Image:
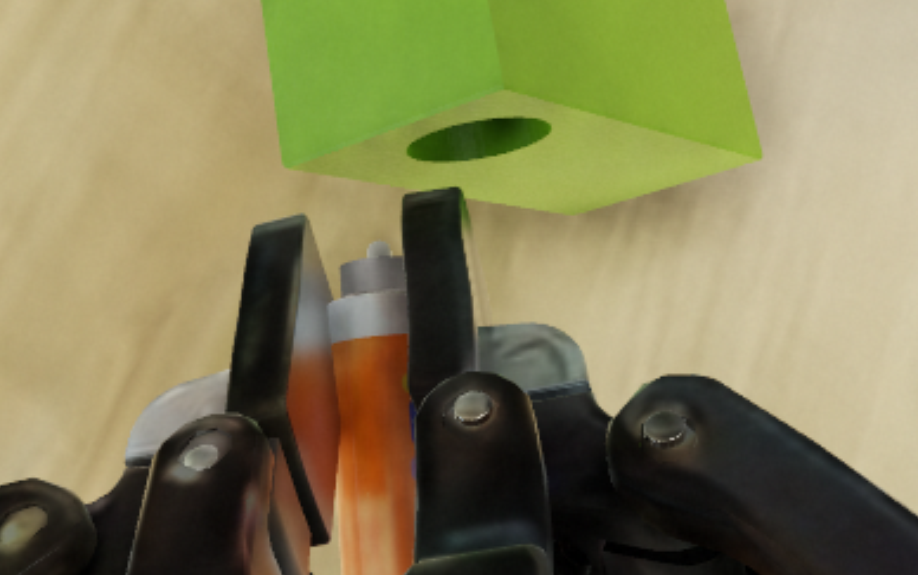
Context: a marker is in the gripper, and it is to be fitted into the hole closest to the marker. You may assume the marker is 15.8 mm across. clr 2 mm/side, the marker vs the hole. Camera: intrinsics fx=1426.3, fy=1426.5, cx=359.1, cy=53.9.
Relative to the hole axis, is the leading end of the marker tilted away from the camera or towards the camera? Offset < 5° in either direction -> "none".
none
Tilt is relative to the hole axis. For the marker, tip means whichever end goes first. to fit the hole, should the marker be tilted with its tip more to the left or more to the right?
left
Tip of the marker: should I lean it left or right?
Left.
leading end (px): [378, 240]
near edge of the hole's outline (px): [478, 120]
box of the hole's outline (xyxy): [406, 117, 551, 162]
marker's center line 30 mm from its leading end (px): [397, 475]
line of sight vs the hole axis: 75°
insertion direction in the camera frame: [-0.14, -0.93, 0.33]
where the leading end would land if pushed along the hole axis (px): [366, 160]
